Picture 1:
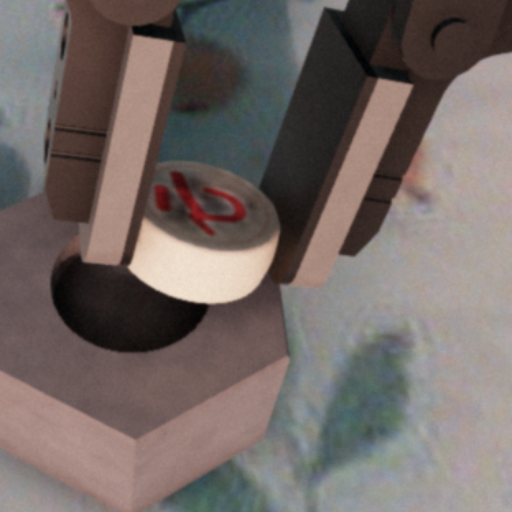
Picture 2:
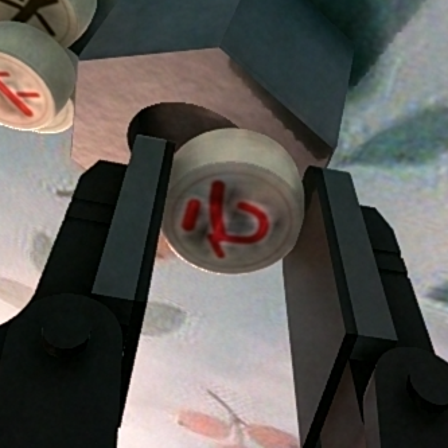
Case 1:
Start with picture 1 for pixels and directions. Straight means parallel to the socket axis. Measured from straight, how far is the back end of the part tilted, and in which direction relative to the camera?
17°, away from the camera
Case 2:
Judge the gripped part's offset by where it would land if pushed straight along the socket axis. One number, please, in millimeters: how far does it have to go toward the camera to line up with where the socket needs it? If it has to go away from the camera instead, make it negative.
+3.0 mm
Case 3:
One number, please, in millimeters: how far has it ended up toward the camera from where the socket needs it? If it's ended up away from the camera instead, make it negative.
-3.0 mm
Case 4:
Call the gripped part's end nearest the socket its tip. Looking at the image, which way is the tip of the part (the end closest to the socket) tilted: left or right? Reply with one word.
left
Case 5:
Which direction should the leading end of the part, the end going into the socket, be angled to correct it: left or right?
right
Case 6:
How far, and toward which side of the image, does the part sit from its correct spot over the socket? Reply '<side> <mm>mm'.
right 8.8mm
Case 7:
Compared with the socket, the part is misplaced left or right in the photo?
Right
